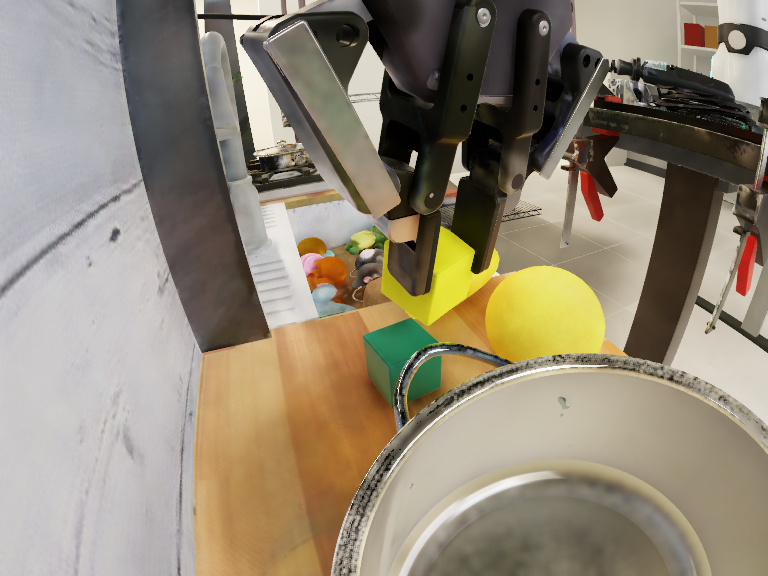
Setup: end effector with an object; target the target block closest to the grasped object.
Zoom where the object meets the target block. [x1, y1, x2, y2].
[270, 190, 490, 410]
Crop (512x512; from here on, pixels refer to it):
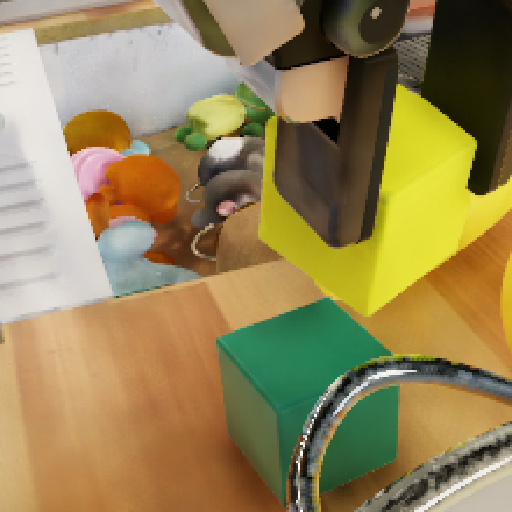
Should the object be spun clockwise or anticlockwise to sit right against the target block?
clockwise
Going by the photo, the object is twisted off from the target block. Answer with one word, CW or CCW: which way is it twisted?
CCW
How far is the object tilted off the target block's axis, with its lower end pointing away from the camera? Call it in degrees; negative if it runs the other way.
11.7
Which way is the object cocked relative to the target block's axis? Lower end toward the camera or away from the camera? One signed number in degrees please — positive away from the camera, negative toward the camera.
11.7
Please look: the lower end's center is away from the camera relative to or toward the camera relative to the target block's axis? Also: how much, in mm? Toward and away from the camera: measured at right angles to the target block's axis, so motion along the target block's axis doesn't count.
away, 5 mm
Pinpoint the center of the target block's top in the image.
(306, 347)
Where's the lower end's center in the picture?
(359, 244)
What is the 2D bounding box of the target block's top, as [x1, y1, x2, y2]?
[212, 293, 404, 412]
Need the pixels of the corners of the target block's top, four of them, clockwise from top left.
(212, 335), (329, 293), (404, 360), (278, 412)
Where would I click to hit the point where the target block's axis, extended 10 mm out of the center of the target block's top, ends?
(304, 309)
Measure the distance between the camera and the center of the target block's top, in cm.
18.3 cm
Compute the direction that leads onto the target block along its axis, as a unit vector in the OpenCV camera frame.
[0.07, 0.87, 0.50]
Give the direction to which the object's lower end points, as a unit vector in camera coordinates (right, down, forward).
[-0.06, 0.75, 0.66]
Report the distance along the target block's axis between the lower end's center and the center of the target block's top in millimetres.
22 mm
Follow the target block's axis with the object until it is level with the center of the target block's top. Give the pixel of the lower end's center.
(359, 332)
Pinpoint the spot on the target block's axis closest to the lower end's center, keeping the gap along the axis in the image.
(301, 259)
